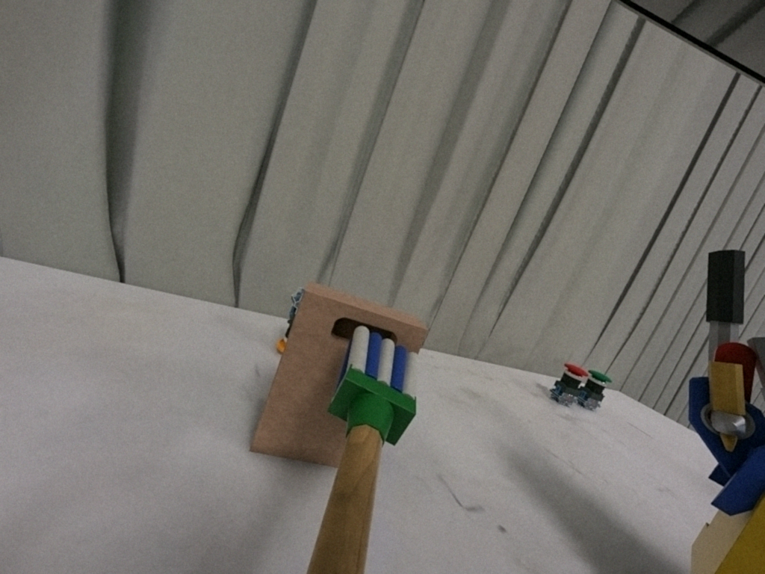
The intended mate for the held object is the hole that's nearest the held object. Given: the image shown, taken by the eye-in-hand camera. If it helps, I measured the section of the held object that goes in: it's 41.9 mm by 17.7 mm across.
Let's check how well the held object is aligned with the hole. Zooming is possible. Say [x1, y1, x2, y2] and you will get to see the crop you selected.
[240, 164, 650, 574]
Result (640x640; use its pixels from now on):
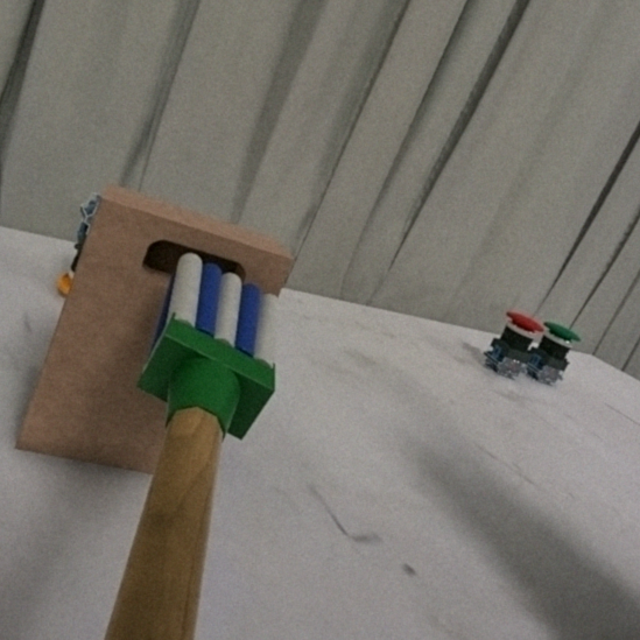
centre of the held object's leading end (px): (225, 290)
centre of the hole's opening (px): (194, 272)
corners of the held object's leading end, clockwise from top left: (185, 248), (284, 299), (264, 331), (167, 281)
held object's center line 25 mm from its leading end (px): (217, 327)
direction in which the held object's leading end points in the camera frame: [0.11, -0.27, 0.96]
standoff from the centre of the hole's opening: 19.5 mm
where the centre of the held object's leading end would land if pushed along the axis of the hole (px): (217, 271)

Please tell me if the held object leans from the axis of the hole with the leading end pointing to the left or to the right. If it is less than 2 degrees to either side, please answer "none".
right

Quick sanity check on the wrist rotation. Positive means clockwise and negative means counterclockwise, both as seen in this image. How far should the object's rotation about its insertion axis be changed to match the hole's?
-6°

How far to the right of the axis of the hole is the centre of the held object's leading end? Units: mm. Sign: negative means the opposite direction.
9.4

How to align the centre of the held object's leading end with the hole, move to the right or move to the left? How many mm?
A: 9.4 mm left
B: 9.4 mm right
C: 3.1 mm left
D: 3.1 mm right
A

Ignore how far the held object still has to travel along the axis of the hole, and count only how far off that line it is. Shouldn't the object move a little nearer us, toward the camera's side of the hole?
Yes
